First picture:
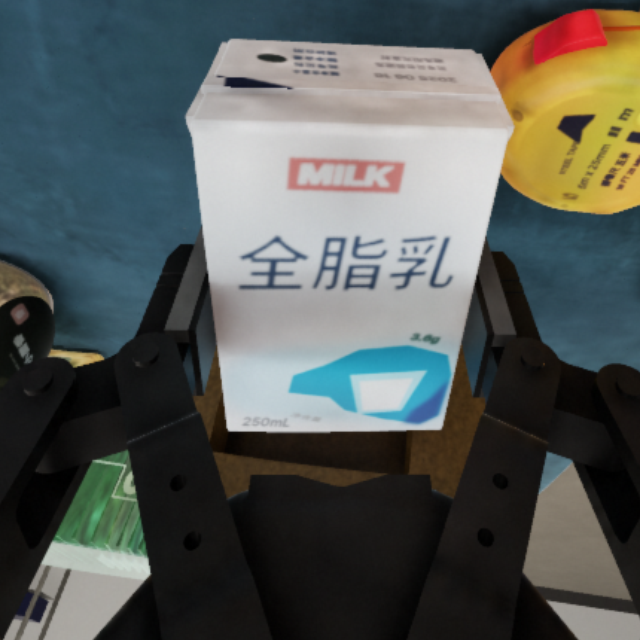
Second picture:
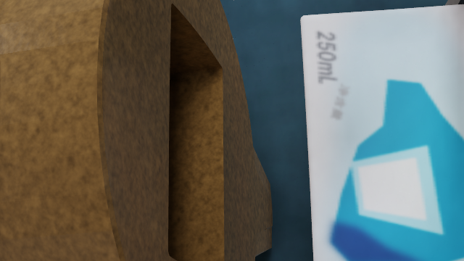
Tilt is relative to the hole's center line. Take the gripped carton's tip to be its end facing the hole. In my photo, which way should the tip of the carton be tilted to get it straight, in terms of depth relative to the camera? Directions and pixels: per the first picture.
Away from the camera

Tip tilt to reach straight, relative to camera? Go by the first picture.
11° away from the camera.

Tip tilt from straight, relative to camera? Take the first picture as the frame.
11° toward the camera.

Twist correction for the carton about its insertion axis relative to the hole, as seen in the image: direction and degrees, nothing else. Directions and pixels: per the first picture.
clockwise 7°

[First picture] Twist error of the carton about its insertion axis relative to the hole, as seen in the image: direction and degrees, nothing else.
counterclockwise 7°

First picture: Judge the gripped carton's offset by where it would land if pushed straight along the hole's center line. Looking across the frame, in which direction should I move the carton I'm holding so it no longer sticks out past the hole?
To the left.

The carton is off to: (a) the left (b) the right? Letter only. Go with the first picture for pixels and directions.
b

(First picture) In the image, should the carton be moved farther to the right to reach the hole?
No

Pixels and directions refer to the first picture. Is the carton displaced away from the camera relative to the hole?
No

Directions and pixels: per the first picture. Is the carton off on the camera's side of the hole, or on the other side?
the camera's side
